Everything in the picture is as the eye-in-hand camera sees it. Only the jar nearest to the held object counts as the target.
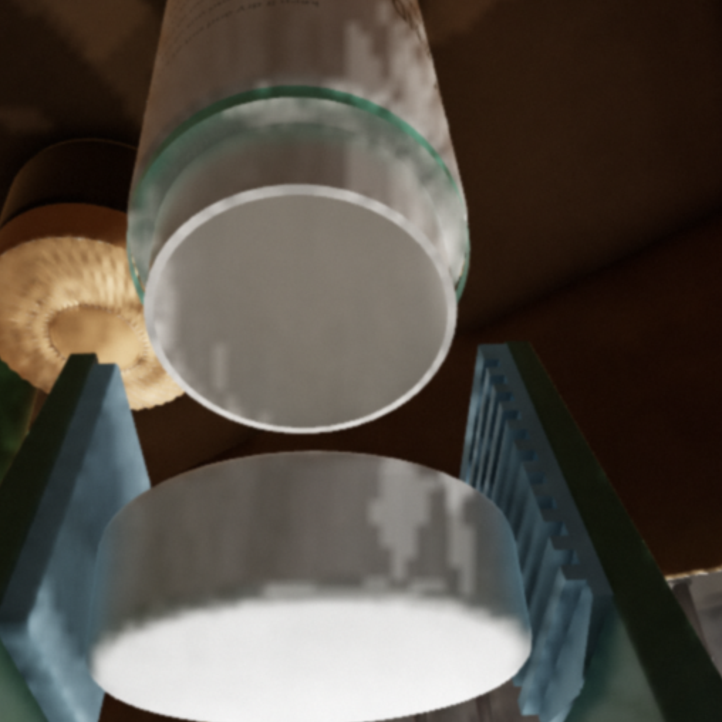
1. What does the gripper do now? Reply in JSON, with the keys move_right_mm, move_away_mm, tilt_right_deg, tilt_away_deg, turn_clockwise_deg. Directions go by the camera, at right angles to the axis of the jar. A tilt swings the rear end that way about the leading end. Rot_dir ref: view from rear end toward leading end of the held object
{"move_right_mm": -0.2, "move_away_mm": -9.0, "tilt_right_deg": 0, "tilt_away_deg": -5, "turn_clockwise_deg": 0}
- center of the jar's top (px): (303, 331)
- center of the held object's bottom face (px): (310, 559)
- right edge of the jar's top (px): (456, 330)
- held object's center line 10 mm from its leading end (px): (312, 634)
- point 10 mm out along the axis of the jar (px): (304, 384)
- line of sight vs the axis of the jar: 41°
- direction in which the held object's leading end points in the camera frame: [-0.05, -0.89, 0.46]
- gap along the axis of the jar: 32 mm
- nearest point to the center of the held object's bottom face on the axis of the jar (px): (307, 520)
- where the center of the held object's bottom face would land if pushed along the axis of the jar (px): (305, 378)
